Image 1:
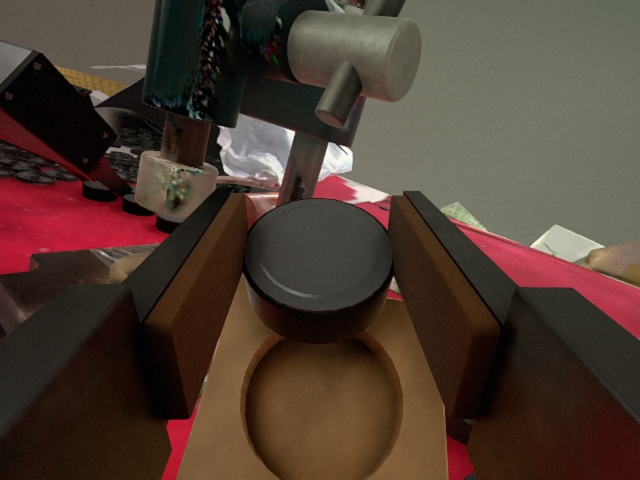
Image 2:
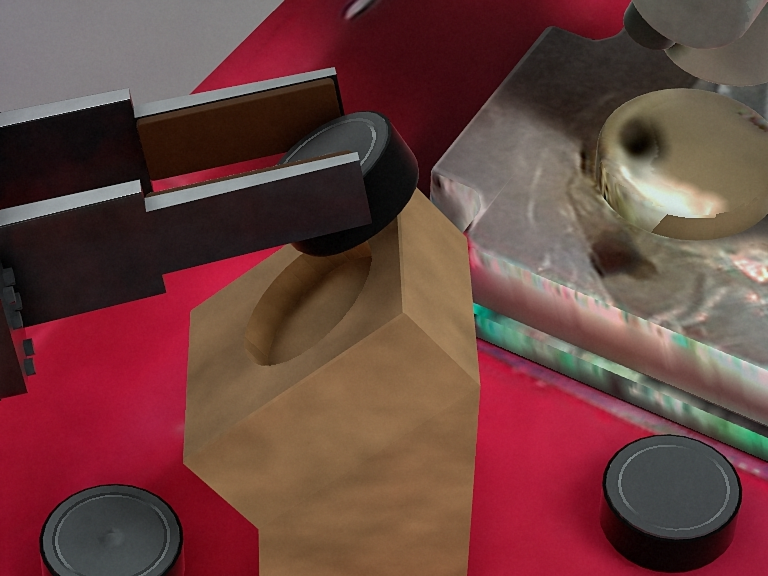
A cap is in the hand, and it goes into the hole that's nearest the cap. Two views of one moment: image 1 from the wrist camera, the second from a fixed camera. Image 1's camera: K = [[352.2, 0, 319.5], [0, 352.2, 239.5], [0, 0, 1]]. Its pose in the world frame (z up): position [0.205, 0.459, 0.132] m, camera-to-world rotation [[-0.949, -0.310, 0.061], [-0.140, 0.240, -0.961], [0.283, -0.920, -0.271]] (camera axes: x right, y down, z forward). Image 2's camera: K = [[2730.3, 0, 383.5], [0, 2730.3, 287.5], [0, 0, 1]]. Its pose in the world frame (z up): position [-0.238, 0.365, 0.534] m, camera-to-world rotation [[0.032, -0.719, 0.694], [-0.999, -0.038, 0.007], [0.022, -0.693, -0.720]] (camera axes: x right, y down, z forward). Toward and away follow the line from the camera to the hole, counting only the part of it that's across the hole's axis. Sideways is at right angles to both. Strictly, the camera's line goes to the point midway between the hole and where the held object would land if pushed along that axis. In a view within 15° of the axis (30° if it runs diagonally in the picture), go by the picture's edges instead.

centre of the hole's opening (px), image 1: (322, 393)
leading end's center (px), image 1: (317, 283)
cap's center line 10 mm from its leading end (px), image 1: (318, 258)
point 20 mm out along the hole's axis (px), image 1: (326, 371)
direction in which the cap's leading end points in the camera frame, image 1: [-0.02, 0.68, 0.74]
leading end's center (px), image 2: (357, 205)
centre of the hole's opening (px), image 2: (307, 299)
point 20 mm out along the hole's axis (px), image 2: (250, 245)
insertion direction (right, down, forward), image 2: [0.63, 0.61, 0.47]
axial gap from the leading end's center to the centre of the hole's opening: 10.1 mm
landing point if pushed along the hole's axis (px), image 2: (385, 233)
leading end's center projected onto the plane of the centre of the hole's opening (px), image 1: (316, 300)
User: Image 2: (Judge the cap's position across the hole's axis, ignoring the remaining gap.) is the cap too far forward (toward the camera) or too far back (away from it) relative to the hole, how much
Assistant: too far forward, 5.2 mm
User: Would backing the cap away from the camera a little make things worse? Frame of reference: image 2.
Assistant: No
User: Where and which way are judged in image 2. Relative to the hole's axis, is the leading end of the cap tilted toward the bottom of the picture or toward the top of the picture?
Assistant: down
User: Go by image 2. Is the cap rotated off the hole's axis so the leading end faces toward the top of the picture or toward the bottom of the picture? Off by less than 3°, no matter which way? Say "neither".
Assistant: down
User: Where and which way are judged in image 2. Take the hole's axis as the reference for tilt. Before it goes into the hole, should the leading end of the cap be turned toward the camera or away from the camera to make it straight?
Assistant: toward
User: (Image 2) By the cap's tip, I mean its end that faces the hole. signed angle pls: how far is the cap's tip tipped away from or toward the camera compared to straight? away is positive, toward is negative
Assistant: +2°
